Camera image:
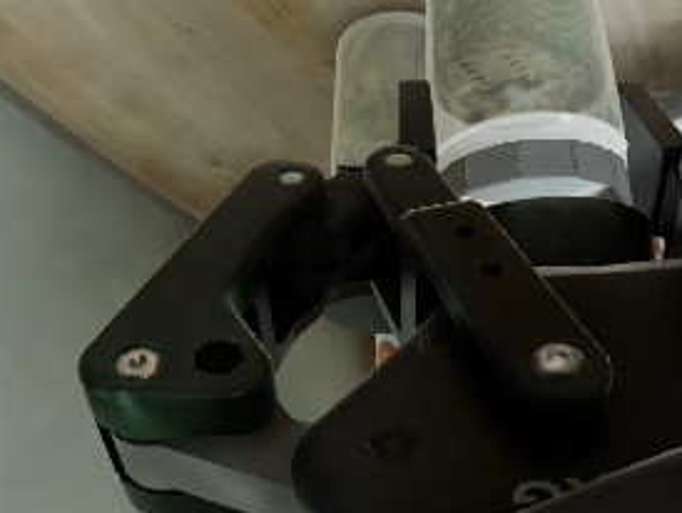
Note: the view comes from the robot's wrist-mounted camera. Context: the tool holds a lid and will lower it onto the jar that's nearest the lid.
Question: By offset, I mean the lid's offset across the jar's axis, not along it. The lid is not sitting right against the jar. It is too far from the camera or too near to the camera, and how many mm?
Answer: Too near to the camera, by 3.7 mm.

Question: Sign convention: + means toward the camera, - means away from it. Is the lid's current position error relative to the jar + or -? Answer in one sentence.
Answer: The error is +.

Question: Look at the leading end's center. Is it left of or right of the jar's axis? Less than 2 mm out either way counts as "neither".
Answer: neither

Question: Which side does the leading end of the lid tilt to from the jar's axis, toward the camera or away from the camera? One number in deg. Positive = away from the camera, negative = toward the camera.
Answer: 1

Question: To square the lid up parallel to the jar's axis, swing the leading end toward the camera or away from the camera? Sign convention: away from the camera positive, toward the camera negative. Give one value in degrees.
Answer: -1

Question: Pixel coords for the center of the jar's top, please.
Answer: (533, 219)

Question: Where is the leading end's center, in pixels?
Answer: (535, 247)

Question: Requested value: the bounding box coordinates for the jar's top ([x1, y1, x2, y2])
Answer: [436, 174, 629, 253]

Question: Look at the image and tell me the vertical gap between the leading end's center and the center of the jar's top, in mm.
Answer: 8.2

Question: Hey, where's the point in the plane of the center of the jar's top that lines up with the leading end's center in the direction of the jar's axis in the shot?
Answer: (531, 212)

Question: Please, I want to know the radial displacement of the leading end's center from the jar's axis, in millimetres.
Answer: 3.7
